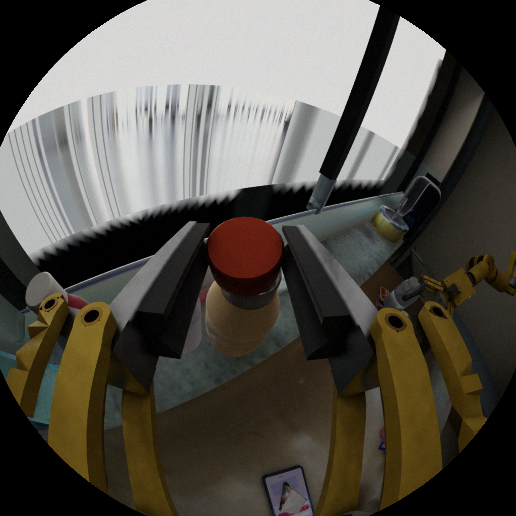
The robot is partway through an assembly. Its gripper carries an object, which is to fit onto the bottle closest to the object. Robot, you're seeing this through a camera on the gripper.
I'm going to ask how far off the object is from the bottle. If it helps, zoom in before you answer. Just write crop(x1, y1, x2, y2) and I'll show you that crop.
crop(170, 190, 310, 330)
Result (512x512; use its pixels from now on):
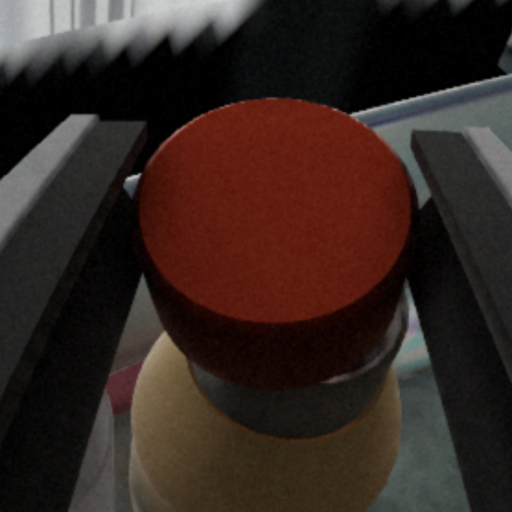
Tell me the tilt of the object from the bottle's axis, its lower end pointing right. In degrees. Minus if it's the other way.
7
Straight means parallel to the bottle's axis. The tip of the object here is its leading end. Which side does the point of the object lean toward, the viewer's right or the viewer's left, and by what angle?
The viewer's right, 7°
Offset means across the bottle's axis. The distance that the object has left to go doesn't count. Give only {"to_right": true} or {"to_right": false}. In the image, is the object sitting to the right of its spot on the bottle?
{"to_right": false}
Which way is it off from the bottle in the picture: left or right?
Left
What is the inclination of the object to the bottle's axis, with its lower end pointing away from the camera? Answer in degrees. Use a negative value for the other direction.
11
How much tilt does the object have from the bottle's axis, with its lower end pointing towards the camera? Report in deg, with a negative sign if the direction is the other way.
-11
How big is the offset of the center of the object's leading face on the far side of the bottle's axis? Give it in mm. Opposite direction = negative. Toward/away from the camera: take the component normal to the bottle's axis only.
-1
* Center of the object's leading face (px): [276, 271]
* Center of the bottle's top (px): [305, 294]
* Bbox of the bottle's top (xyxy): [196, 214, 409, 389]
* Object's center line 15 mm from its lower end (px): [275, 219]
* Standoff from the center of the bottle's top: 5 mm
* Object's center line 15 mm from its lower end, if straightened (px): [292, 206]
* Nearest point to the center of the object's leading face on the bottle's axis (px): [311, 275]
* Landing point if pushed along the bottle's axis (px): [271, 289]
